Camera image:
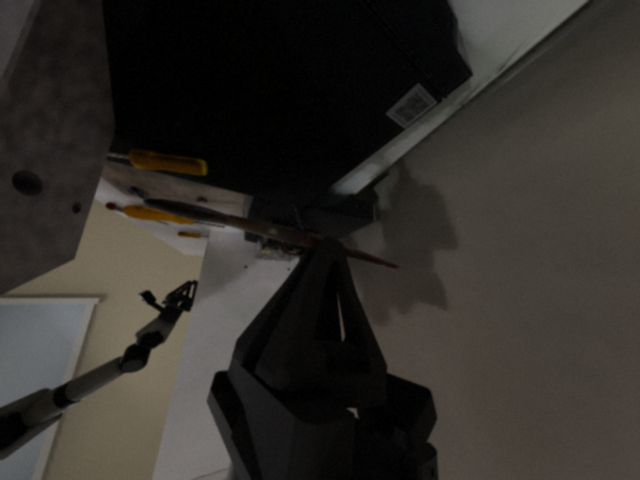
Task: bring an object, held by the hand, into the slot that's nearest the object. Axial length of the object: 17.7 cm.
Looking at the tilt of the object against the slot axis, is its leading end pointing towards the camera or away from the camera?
away

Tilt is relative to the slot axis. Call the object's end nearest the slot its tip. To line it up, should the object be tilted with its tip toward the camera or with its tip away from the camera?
Tilt it 9° with its tip toward the camera.

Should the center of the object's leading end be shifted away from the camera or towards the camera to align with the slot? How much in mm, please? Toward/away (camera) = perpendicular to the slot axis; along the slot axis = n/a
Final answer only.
2.7 mm towards

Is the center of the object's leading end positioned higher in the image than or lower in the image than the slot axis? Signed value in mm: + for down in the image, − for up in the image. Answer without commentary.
-3.5

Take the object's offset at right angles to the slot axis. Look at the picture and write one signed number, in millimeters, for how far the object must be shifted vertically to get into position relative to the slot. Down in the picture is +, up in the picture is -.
+3.5 mm
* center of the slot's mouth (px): [29, 184]
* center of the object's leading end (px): [143, 200]
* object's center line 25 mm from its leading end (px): [216, 219]
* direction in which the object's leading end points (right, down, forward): [-0.78, -0.22, -0.59]
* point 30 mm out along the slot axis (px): [164, 214]
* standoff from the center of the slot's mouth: 23.2 mm
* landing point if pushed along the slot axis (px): [36, 173]
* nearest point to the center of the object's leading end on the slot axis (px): [140, 209]
